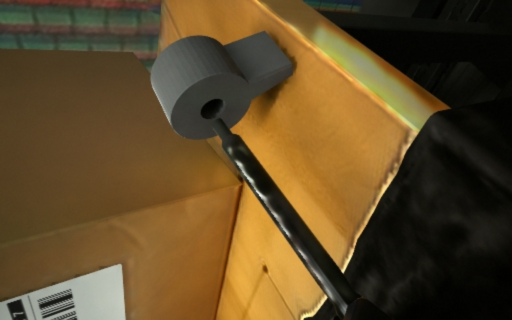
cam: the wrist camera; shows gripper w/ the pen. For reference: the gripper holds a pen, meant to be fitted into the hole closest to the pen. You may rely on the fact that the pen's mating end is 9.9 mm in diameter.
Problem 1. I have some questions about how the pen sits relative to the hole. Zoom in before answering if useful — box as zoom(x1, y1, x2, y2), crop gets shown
zoom(180, 80, 280, 180)
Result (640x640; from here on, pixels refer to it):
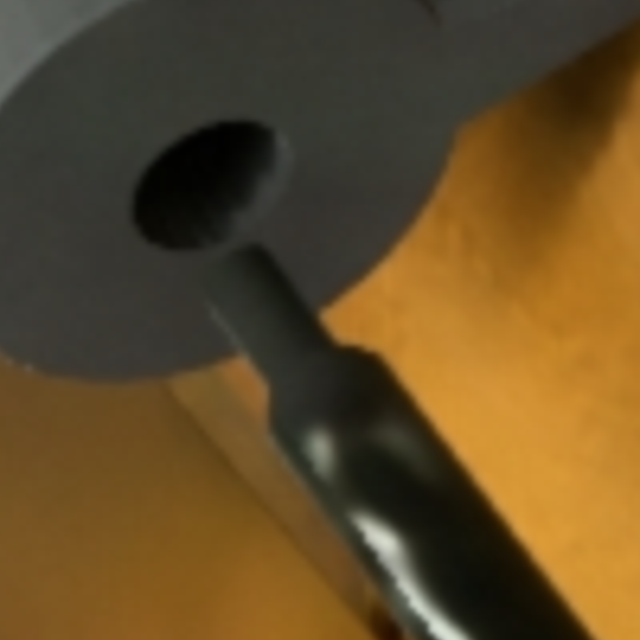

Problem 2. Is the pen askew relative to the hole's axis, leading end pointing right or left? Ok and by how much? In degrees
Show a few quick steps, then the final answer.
Leading end at (236, 275)
30 mm back along its center line: (454, 575)
If it were straight, that would be at (415, 585)
The difference has a component of 38.4 px right
At about 14.86 px/mm, that's 38.4 / 14.86 = 2.6 mm
Its tail end leans asin(2.6 / 30) = 5° that way, so its leading end points left
Answer: left, 5°

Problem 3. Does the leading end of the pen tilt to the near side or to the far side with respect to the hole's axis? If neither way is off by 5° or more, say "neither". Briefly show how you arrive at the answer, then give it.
Leading end at (236, 275)
30 mm back along its center line: (454, 575)
If it were straight, that would be at (415, 585)
The difference has a component of 13.2 px to the far side
At about 7.15 px/mm, that's 13.2 / 7.15 = 1.8 mm
Its tail end leans asin(1.8 / 30) = 3° that way, so its leading end points to the near side
Answer: neither

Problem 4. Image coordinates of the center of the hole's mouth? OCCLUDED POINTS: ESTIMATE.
(212, 187)

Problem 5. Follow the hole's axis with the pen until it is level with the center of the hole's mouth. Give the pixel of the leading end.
(193, 200)

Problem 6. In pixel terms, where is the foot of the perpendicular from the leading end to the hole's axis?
(256, 262)
